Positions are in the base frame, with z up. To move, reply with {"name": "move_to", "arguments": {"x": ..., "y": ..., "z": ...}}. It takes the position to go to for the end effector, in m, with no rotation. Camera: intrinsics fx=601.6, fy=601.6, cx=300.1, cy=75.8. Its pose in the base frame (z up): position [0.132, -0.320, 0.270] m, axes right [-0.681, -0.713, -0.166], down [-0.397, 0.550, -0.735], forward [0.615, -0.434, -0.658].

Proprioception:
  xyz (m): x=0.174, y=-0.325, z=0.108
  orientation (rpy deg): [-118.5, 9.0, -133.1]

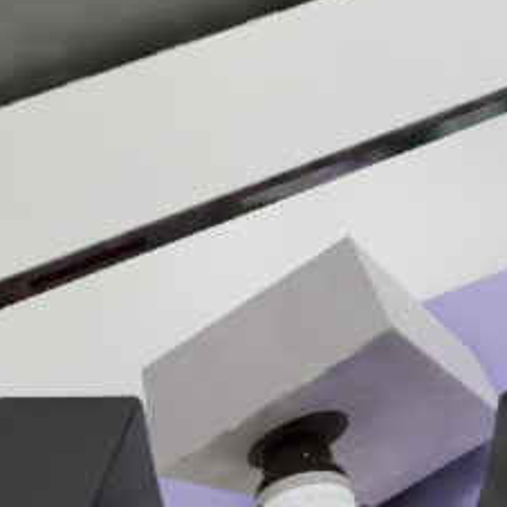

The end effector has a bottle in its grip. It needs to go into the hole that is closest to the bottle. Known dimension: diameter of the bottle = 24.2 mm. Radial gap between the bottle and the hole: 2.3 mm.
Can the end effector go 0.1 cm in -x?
{"name": "move_to", "arguments": {"x": 0.173, "y": -0.325, "z": 0.108}}
